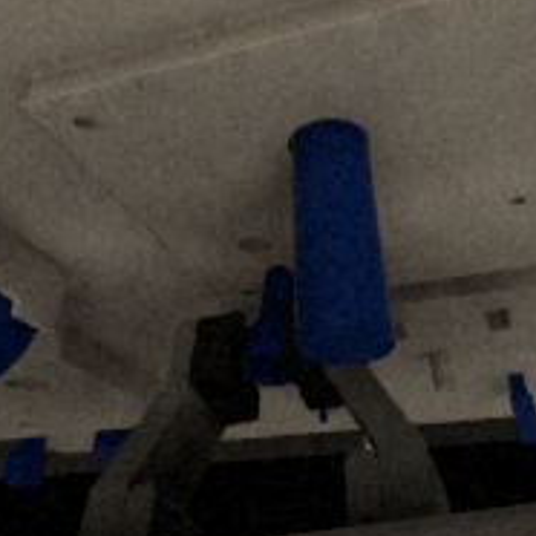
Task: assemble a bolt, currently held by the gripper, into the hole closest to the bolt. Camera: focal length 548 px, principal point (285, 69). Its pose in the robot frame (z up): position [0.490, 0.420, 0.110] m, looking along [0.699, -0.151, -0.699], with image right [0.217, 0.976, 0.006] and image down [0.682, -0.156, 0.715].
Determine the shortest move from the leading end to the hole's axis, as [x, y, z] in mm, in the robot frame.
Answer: [-3.7, -6.8, 0.0]
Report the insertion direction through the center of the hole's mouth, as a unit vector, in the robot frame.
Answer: [0.00, 0.00, -1.00]
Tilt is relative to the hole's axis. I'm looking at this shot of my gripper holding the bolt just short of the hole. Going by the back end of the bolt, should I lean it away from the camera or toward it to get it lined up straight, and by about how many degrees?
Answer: Away from the camera, 25.4°
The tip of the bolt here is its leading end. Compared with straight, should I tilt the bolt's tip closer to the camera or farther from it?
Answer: Closer to the camera.
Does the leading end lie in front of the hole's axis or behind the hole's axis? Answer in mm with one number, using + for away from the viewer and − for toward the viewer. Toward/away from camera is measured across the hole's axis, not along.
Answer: 2
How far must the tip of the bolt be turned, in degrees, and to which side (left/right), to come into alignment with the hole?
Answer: 5.4 degrees, left
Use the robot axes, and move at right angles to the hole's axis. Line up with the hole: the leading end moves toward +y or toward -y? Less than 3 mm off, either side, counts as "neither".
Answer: -y
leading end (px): (280, 277)
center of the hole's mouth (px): (253, 245)
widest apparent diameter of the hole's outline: 33 px
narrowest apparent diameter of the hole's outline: 15 px
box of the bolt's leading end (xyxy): [265, 264, 296, 289]
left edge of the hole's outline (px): (237, 245)
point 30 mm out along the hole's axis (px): (249, 365)
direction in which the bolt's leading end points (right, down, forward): [0.08, -0.34, 0.94]
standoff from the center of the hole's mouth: 8 mm
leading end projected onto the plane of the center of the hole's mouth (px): (280, 249)
